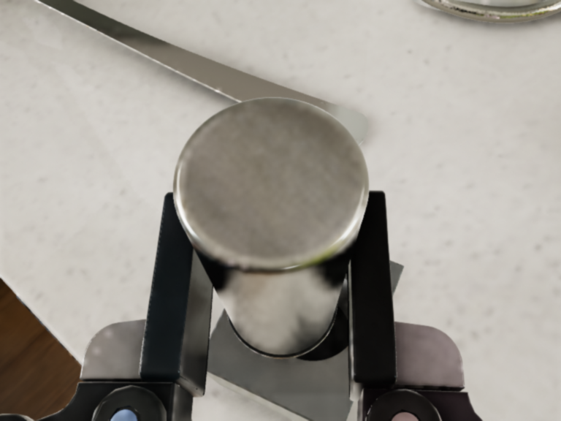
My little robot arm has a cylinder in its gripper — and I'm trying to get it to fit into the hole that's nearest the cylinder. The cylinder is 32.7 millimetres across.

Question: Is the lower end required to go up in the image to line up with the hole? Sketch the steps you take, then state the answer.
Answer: Lower end at (281, 302), hole at (311, 311)
Gap along the axis ≈ 27.1 mm
Pushed straight in, it lands at (284, 322)
Its miss has a component of 11.1 px down in the image
Scale that way ≈ 2.88 px/mm
Offset = 11.1 / 2.88 = 3.9 mm
Answer: Yes

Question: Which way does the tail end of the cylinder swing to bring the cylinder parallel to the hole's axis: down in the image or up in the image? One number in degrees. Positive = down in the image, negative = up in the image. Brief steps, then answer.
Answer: Lower end at (281, 302)
50 mm back along its center line: (276, 244)
If it were straight, that would be at (273, 243)
The difference has a component of 1.4 px down in the image
At about 4.44 px/mm, that's 1.4 / 4.44 = 0.3 mm
Its tail end leans asin(0.3 / 50) = 0° that way
Answer: 0

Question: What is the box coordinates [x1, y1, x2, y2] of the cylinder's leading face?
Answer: [227, 250, 336, 359]

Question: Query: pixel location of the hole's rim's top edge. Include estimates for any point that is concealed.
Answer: (310, 265)

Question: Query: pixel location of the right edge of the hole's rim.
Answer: (360, 310)

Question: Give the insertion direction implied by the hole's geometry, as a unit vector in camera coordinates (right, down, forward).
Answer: [0.04, 0.41, 0.91]

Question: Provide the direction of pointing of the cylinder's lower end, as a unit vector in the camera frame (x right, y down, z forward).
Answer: [0.02, 0.41, 0.91]

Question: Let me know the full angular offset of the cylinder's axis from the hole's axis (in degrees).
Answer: 1
